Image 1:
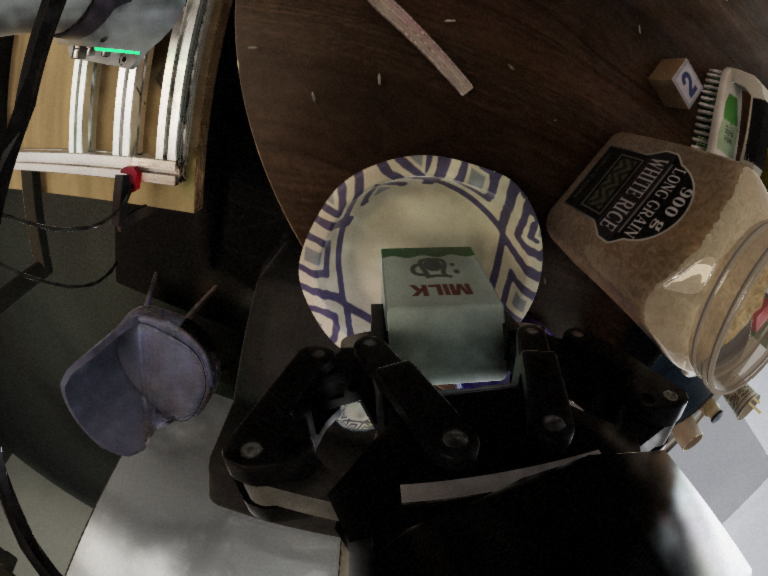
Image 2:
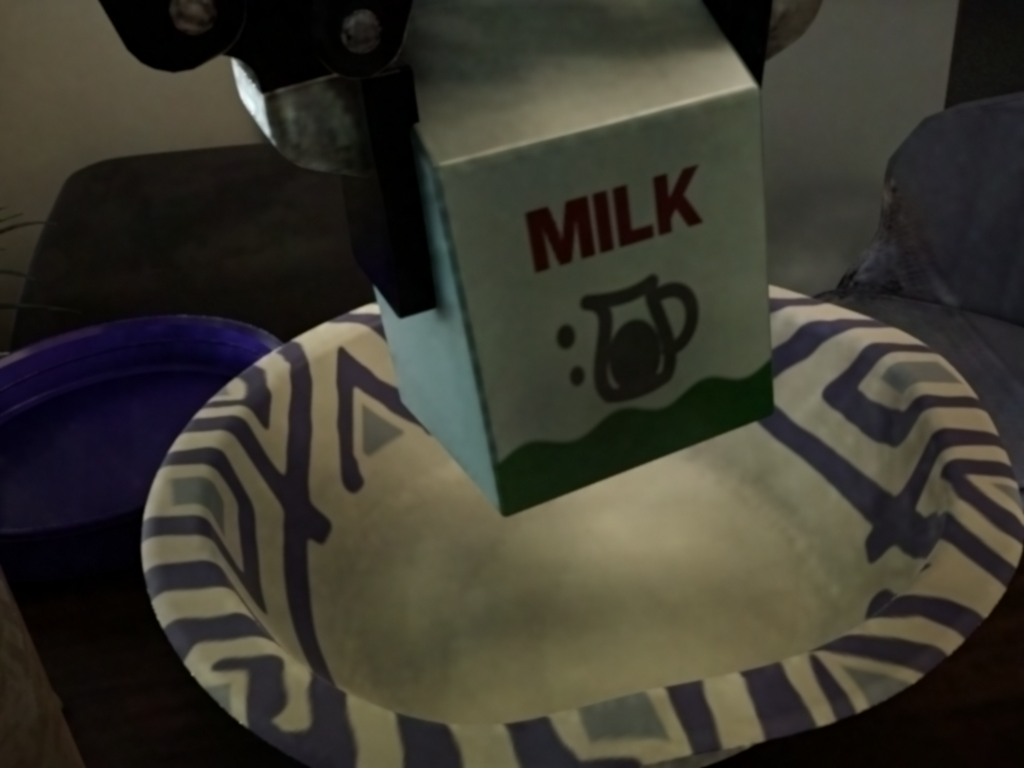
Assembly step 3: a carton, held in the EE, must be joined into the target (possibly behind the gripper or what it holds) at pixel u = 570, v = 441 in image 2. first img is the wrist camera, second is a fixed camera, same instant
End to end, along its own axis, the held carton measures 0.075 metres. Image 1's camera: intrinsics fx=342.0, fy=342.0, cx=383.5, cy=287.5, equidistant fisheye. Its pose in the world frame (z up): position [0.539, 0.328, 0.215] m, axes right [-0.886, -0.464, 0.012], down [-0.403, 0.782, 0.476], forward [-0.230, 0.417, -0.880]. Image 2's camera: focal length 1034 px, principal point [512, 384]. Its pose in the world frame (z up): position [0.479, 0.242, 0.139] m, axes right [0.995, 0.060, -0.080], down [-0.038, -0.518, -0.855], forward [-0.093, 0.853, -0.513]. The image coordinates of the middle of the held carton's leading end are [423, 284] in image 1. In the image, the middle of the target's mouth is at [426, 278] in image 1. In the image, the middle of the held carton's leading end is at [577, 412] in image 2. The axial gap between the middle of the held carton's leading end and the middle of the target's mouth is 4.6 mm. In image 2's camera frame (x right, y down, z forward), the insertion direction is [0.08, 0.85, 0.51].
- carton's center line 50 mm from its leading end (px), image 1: [438, 342]
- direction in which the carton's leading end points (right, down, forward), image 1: [-0.05, -0.56, 0.82]
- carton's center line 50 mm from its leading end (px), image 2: [536, 136]
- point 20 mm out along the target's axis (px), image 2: [564, 343]
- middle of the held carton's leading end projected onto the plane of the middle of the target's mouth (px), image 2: [578, 434]
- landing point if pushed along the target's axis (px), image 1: [422, 280]
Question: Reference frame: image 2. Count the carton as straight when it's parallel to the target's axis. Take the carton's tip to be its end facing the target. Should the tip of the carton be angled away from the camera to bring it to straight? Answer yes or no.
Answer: yes
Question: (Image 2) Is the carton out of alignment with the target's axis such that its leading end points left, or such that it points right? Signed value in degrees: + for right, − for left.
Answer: 5
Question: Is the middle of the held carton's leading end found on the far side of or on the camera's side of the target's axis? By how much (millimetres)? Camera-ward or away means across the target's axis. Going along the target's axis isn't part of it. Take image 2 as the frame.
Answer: far side, 2 mm
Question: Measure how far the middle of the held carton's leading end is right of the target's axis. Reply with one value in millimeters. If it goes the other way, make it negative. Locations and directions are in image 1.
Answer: -2
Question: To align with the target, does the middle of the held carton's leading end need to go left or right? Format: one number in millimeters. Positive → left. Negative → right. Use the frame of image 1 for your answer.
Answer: -2
